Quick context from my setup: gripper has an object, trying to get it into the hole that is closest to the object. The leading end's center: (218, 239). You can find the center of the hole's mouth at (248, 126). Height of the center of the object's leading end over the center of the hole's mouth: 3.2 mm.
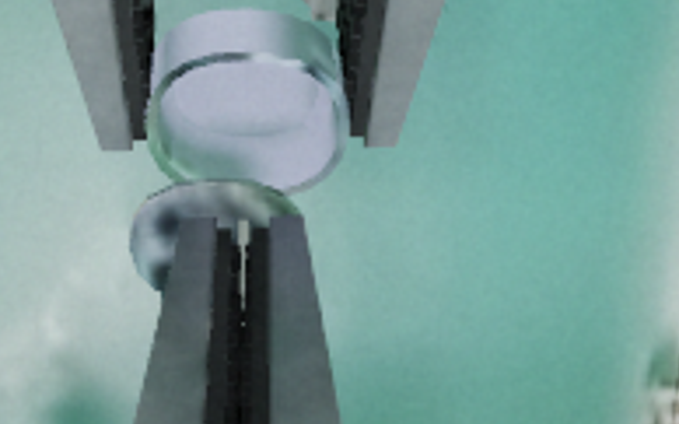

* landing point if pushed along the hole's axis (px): (218, 225)
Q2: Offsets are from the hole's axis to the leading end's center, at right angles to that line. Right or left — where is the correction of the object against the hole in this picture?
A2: Right
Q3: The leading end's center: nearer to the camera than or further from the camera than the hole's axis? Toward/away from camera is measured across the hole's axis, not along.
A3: further
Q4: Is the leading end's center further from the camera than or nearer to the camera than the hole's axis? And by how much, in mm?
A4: further, 15.8 mm
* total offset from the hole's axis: 16.3 mm
